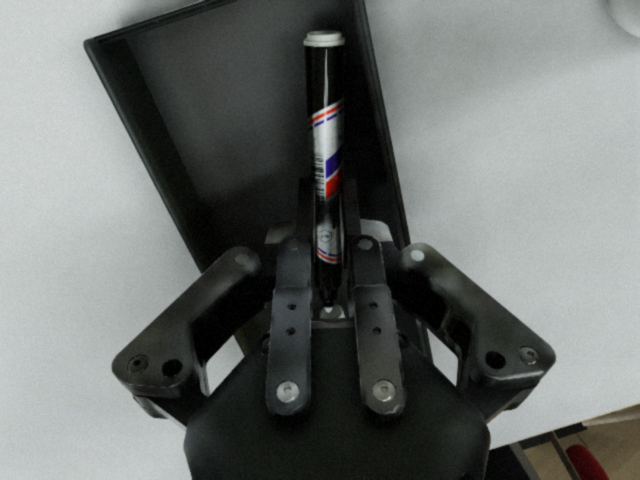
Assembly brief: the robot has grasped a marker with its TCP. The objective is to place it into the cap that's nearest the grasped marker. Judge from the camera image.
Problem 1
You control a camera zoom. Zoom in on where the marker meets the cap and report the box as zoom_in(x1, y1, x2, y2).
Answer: zoom_in(290, 270, 390, 370)
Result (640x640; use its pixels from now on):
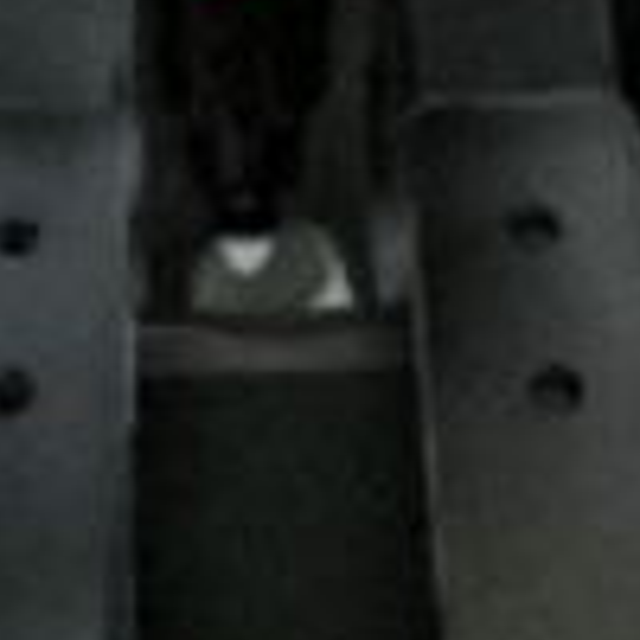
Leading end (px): (246, 269)
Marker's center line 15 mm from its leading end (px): (244, 132)
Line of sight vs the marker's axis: 48 degrees
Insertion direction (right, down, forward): [0.27, 0.81, 0.51]
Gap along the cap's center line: 4.7 mm
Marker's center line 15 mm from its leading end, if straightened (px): (199, 137)
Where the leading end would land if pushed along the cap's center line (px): (260, 308)
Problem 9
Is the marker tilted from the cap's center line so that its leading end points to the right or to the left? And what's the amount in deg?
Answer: 14 degrees left
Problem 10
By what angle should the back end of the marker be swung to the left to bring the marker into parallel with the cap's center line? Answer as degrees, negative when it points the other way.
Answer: 14
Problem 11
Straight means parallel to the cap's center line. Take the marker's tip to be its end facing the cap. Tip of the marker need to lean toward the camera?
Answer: Yes
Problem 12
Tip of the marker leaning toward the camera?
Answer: No
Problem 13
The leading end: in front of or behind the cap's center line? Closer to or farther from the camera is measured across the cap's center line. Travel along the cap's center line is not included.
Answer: In front
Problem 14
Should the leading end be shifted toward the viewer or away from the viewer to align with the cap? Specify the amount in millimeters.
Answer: 4.9 mm away
